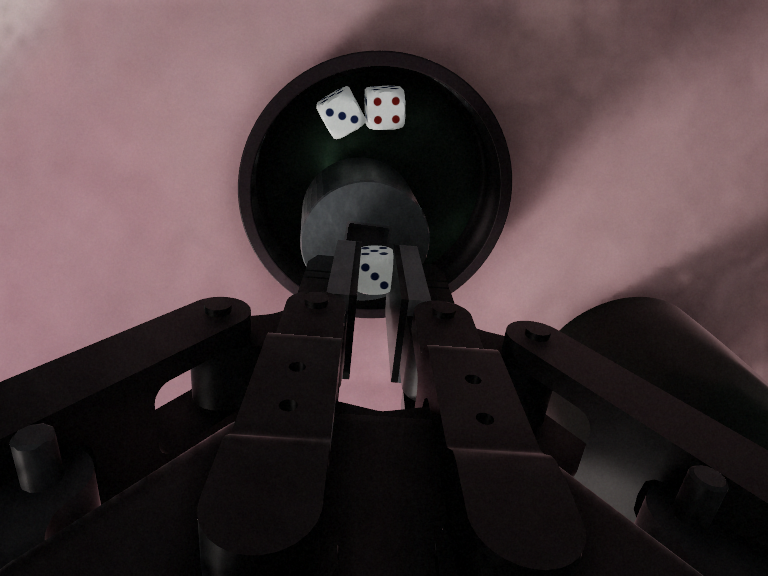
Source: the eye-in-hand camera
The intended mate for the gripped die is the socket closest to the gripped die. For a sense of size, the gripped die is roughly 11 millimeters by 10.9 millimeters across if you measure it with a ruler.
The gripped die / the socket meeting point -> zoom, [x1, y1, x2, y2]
[300, 200, 420, 320]
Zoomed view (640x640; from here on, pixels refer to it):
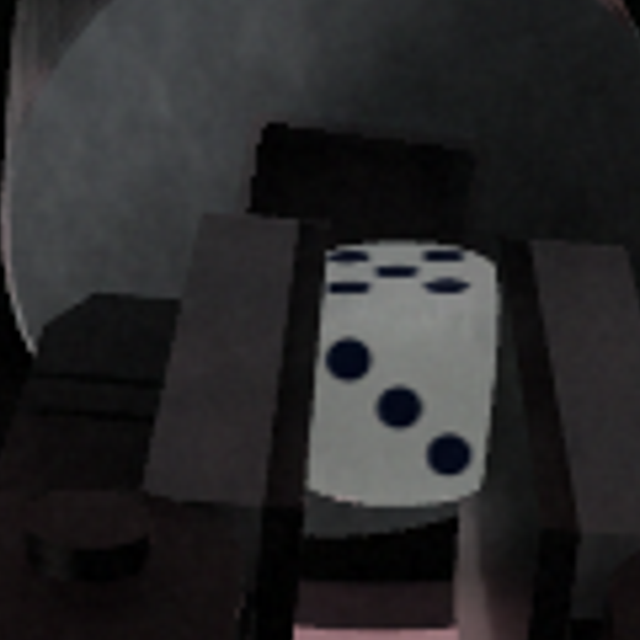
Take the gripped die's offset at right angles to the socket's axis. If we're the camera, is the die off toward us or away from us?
away from us
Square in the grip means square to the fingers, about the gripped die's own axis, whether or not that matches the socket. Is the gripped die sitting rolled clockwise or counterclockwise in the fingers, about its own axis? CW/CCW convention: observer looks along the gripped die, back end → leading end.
Counterclockwise
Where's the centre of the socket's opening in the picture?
(352, 237)
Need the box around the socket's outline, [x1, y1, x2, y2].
[228, 121, 478, 347]
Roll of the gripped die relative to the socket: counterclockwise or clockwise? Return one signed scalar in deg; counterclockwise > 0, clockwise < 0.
11
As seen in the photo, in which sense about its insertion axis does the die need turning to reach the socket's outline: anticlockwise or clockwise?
clockwise
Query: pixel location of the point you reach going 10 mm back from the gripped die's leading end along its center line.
(399, 401)
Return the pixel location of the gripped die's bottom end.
(396, 337)
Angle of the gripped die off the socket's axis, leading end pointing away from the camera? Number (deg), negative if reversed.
7
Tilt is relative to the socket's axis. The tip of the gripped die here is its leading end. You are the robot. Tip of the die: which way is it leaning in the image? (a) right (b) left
a
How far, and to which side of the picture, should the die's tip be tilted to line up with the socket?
4° to the left
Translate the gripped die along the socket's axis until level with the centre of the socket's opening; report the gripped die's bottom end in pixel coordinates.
(391, 319)
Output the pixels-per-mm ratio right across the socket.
18.5
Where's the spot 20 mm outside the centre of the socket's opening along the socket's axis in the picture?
(388, 400)
